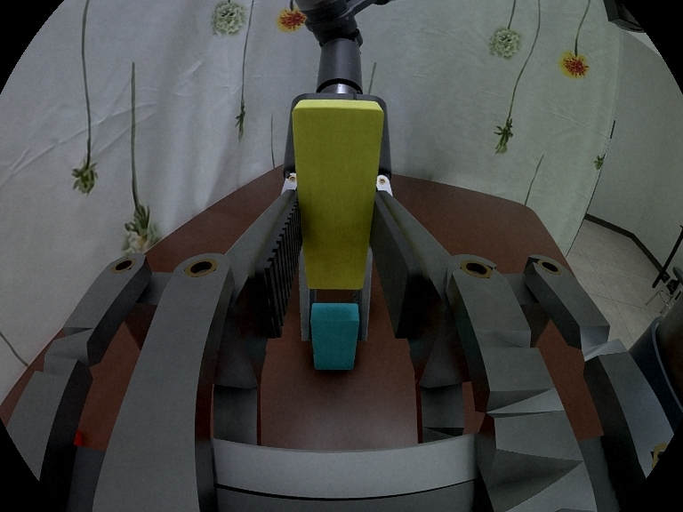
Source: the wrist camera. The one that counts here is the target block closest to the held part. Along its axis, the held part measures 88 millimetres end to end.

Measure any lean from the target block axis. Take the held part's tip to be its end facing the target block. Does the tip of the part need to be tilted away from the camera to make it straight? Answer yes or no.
no

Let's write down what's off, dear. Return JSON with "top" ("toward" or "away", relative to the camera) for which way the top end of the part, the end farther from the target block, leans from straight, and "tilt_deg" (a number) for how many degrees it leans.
{"top": "toward", "tilt_deg": 9}

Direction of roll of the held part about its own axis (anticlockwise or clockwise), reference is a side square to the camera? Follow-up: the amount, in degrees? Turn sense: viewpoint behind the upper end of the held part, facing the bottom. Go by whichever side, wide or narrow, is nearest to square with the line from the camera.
0°
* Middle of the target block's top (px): [334, 311]
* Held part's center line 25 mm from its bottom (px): [335, 245]
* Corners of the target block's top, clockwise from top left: [312, 302], [357, 302], [359, 320], [310, 320]
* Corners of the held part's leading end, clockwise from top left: [309, 270], [361, 270], [362, 290], [307, 289]
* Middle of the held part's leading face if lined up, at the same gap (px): [335, 279]
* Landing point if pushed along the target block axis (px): [334, 312]
